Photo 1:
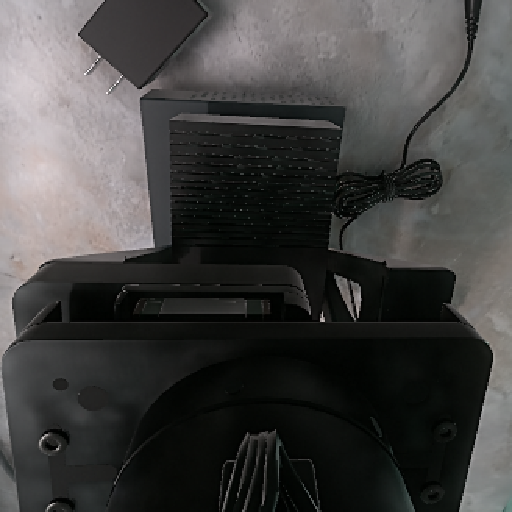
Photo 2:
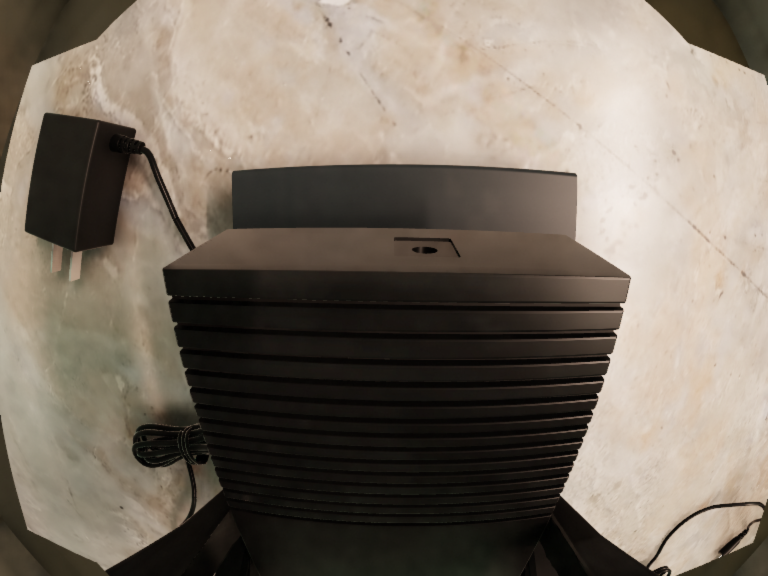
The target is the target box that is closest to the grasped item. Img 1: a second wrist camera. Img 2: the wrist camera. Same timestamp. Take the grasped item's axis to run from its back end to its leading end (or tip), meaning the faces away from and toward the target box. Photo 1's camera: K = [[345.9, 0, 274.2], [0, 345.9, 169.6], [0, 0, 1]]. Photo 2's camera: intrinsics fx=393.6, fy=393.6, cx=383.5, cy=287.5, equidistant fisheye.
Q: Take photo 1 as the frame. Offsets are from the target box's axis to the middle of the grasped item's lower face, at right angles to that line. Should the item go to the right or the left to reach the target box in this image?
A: The left
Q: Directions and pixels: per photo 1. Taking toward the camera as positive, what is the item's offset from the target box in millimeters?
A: 6.0 mm
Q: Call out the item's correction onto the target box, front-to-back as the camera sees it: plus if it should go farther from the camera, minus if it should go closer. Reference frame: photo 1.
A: +6.0 mm
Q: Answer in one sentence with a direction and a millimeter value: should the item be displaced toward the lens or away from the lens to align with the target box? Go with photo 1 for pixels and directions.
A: It should be displaced 6.0 mm away from the lens.
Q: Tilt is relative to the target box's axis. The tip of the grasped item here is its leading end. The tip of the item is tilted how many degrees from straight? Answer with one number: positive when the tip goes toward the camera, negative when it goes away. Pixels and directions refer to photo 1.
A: -9°
